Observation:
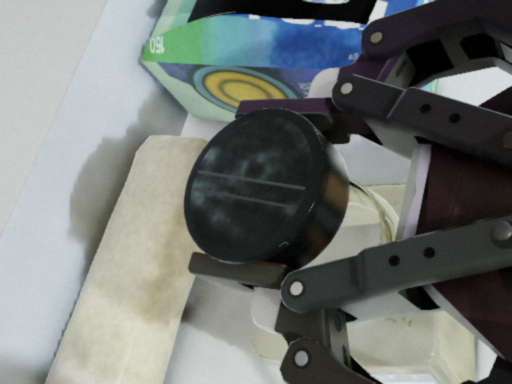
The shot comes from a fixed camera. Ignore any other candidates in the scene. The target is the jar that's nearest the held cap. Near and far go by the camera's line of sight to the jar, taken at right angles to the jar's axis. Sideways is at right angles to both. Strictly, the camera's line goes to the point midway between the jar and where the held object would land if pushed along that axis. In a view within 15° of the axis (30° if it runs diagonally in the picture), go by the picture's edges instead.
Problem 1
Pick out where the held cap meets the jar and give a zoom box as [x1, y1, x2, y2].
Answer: [180, 80, 460, 360]
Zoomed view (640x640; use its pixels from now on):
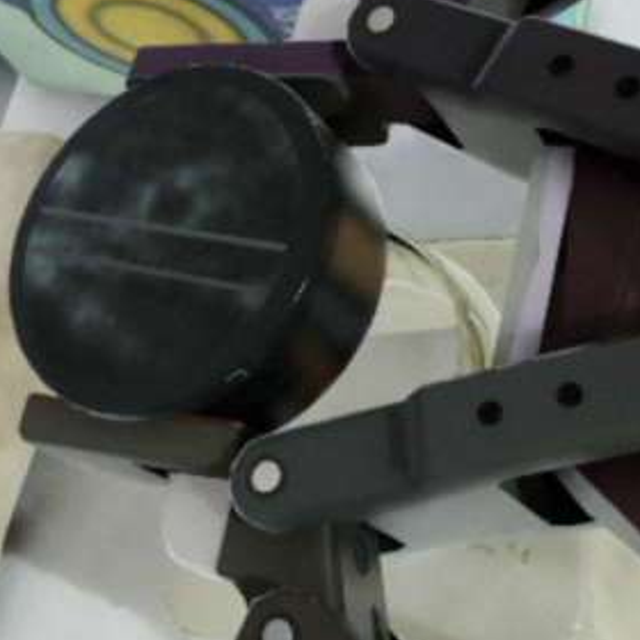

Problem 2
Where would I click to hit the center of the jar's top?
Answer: [308, 354]

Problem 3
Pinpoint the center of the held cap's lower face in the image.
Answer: [224, 280]

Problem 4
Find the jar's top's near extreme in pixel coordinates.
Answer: [411, 468]

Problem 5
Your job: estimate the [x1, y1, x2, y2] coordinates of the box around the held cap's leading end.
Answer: [79, 121, 389, 454]

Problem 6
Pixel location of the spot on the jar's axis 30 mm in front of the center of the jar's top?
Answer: [235, 271]

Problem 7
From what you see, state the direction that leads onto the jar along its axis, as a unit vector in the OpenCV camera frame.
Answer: [0.40, 0.43, 0.81]

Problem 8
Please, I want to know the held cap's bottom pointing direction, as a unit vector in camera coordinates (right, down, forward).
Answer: [0.54, 0.39, 0.75]

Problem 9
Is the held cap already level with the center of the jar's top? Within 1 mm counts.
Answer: no

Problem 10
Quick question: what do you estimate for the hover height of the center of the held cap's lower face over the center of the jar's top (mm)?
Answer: 9 mm

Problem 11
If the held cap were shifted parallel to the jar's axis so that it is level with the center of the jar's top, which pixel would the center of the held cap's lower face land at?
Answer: [244, 303]

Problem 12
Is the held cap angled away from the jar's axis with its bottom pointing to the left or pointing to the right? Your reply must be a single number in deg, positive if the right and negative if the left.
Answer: +7

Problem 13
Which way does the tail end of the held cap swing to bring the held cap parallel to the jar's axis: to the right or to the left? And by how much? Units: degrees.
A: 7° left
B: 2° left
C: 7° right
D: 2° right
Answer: C

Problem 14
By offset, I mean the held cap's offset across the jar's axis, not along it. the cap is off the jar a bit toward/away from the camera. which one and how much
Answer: away, 14 mm

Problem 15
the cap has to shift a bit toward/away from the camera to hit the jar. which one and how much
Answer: toward, 14 mm

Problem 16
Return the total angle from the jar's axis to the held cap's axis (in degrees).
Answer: 9°
